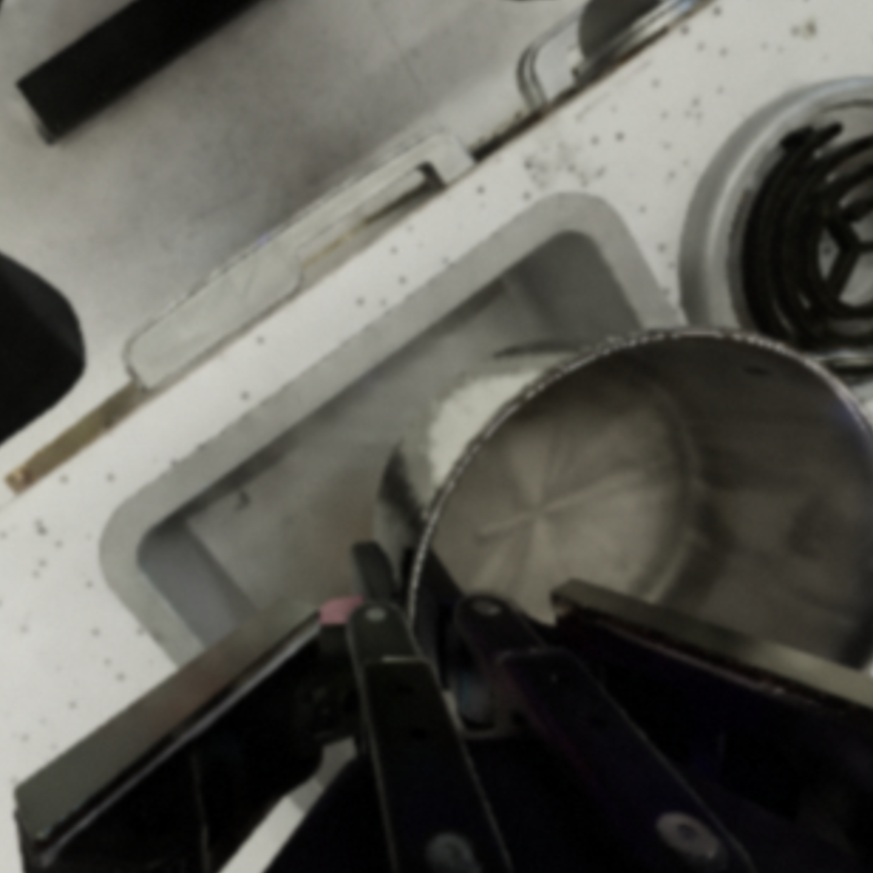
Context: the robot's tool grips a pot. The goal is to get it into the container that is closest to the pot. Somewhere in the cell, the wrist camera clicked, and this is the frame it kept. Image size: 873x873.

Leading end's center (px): (535, 511)
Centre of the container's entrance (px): (454, 533)
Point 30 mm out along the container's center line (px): (484, 563)
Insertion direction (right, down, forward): [-0.11, -0.16, 0.98]
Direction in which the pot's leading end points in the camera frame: [-0.11, -0.17, 0.98]
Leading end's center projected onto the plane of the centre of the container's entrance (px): (477, 473)
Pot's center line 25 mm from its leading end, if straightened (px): (577, 538)
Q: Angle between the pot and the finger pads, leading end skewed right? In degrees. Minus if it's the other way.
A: -5
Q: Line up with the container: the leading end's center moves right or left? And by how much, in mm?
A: 8.7 mm left
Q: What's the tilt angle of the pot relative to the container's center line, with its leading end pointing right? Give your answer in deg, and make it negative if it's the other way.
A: 0
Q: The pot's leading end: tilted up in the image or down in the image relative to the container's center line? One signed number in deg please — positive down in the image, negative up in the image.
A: -1
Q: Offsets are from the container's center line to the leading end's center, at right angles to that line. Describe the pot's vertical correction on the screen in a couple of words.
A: Move it down
